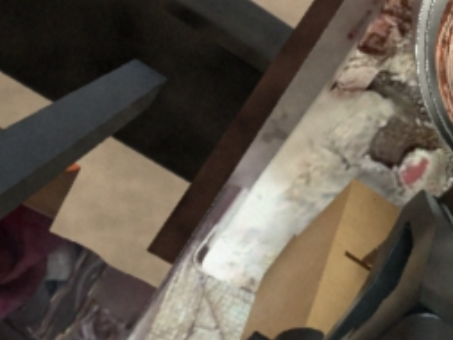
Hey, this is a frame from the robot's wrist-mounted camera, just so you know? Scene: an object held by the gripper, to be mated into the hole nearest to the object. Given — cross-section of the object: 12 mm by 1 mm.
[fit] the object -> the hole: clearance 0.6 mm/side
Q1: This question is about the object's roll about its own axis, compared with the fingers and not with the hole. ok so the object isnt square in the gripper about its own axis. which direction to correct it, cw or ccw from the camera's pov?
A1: cw
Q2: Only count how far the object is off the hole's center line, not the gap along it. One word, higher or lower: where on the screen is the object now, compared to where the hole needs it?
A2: lower
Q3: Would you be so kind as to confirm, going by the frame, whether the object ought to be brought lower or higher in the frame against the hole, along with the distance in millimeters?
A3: Higher, 5.0 mm
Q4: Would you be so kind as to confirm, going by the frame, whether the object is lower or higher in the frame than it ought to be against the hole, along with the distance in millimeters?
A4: Lower, 5.0 mm
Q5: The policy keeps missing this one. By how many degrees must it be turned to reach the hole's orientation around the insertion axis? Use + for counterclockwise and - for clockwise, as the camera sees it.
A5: -11°
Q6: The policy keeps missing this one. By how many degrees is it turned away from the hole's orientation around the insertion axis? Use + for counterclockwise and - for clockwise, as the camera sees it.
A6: 11°
